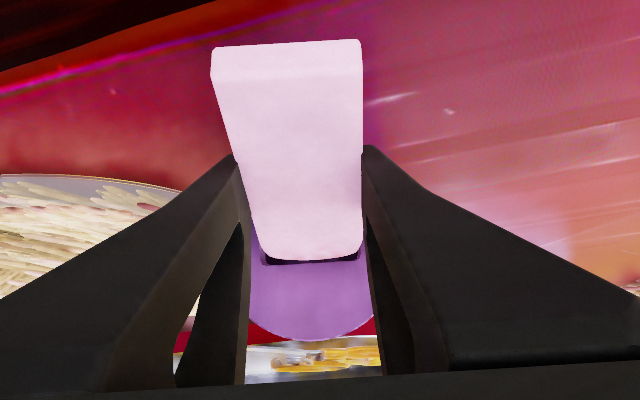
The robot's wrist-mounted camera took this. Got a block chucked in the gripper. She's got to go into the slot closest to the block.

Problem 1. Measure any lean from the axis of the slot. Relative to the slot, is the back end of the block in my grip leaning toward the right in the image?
No
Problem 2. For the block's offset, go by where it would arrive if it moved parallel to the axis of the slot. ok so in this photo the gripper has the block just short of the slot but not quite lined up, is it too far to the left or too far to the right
too far to the right
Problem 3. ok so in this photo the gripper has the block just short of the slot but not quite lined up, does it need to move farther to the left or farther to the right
farther to the left
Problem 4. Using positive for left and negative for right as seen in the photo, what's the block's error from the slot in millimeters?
-0.9 mm
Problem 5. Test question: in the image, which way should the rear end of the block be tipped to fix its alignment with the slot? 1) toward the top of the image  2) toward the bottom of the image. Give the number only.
2
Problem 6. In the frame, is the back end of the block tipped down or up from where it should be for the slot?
up
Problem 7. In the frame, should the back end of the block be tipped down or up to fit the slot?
down
